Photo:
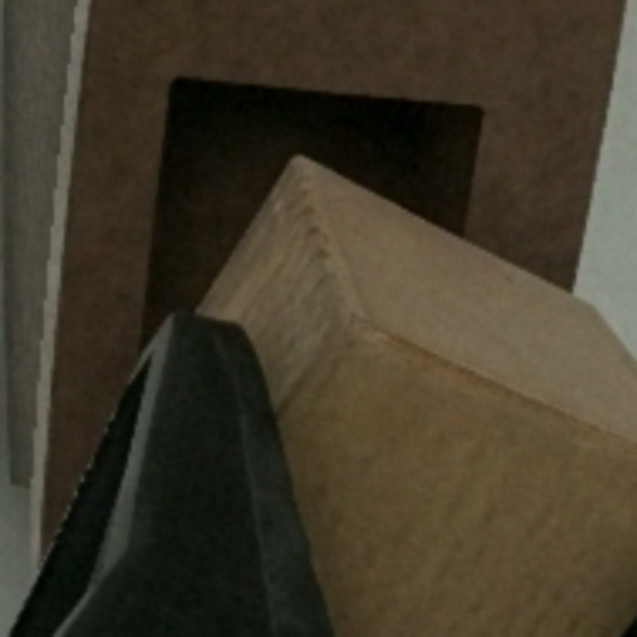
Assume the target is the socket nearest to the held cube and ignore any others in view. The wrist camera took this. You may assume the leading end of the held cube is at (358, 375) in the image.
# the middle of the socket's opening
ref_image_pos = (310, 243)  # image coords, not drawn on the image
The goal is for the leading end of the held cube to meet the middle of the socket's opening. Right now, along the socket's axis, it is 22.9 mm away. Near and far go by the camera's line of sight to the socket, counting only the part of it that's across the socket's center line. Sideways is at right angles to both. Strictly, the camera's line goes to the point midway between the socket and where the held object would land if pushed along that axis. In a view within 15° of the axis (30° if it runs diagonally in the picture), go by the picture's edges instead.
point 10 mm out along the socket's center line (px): (332, 280)

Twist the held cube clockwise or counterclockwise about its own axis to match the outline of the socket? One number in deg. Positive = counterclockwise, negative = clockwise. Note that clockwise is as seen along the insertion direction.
23
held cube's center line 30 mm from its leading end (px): (429, 592)

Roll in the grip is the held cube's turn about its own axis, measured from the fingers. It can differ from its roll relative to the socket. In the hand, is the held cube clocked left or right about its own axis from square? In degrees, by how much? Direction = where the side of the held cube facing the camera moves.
right, 8°

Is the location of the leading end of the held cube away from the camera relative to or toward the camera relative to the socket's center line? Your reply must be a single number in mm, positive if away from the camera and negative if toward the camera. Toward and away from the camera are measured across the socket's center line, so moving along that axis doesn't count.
3
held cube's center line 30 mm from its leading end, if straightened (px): (471, 573)
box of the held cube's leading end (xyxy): [115, 149, 596, 560]
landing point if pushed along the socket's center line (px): (304, 277)

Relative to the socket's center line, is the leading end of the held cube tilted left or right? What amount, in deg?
right, 6°

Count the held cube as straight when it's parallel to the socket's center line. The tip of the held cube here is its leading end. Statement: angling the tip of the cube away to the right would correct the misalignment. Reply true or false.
false
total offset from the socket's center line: 4 mm
